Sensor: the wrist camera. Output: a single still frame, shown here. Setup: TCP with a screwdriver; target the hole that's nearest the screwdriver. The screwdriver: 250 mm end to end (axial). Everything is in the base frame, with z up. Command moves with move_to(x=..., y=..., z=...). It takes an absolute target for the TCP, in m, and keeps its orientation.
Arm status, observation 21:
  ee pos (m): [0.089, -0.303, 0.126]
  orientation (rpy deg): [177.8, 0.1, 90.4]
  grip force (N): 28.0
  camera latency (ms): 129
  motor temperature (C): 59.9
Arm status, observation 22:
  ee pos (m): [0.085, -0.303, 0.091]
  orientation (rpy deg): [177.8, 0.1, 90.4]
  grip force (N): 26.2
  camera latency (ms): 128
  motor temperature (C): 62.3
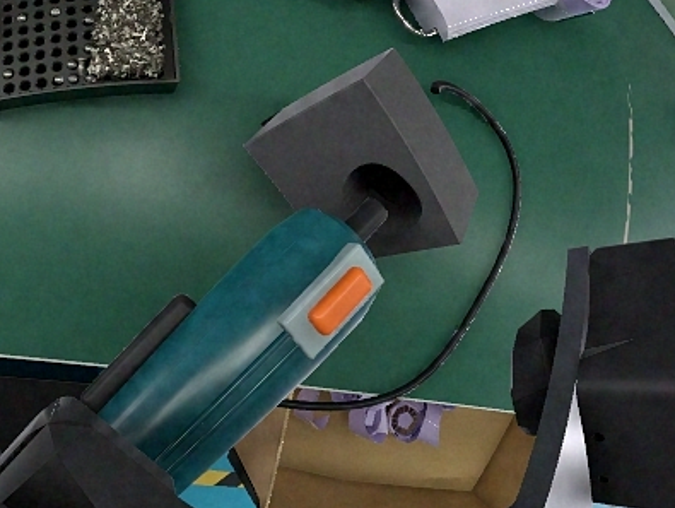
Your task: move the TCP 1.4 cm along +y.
move_to(x=0.085, y=-0.289, z=0.091)
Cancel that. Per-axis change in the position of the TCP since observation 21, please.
[-0.004, 0.000, -0.035]
